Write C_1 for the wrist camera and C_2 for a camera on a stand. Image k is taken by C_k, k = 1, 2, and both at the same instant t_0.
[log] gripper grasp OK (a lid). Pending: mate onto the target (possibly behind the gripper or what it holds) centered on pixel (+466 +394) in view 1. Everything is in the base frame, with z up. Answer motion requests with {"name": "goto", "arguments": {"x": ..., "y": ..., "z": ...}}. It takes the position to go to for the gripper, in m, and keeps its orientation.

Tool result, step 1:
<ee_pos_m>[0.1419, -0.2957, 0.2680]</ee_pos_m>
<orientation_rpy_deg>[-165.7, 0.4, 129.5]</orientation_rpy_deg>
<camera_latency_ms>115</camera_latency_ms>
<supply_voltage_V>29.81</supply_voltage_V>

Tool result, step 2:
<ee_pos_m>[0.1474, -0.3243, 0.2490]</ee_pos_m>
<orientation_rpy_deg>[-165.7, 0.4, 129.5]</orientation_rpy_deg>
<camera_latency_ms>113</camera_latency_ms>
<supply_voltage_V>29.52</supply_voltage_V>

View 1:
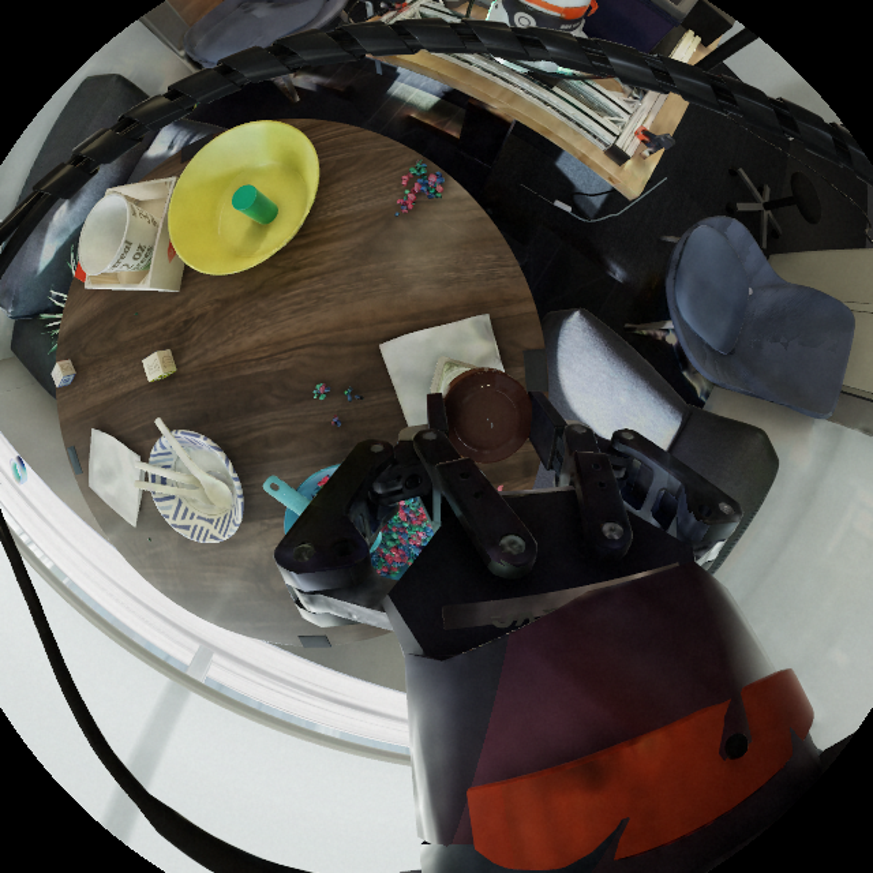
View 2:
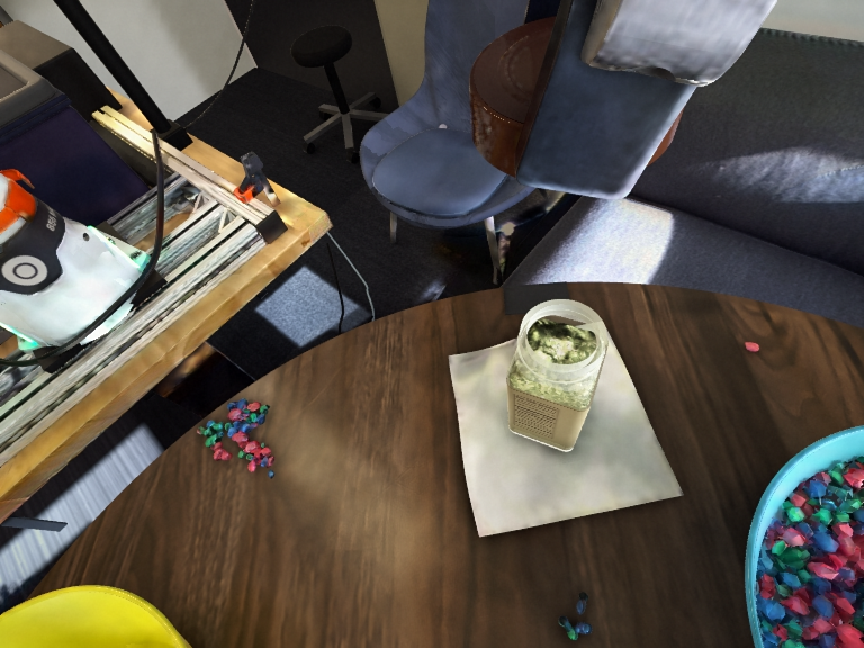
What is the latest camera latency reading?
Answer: 113 ms
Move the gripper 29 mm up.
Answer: {"name": "goto", "arguments": {"x": 0.1474, "y": -0.3243, "z": 0.2780}}
